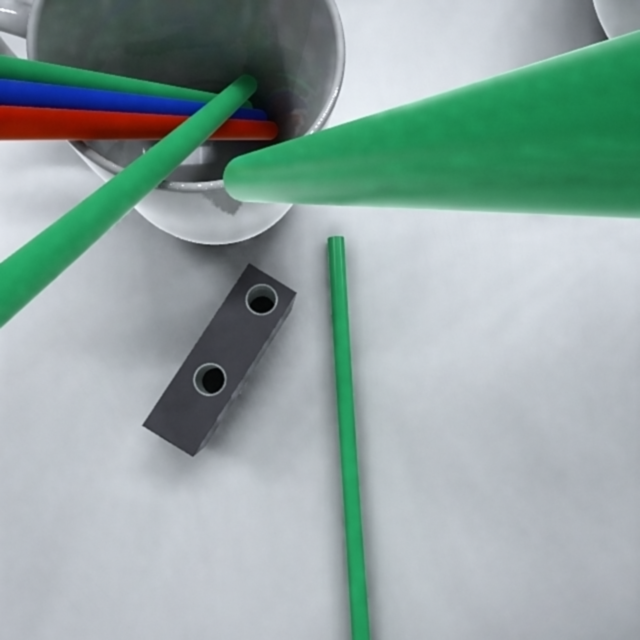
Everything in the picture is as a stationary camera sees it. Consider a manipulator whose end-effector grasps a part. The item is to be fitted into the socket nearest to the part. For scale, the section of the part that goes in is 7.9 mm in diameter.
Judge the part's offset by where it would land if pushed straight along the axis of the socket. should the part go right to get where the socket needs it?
yes
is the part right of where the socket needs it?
no
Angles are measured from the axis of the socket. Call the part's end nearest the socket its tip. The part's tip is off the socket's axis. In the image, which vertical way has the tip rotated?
Up
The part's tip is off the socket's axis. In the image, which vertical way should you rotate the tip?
Down
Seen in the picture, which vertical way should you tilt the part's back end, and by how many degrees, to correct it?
Up, 19.3°
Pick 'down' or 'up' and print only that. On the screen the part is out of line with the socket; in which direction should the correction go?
down
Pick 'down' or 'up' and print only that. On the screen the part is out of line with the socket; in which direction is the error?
up
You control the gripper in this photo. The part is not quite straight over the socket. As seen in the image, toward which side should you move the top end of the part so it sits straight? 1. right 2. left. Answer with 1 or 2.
2
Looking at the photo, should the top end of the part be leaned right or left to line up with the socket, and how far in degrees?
Left, 15.9°
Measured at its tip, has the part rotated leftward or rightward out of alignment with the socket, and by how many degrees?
Leftward, 15.9°
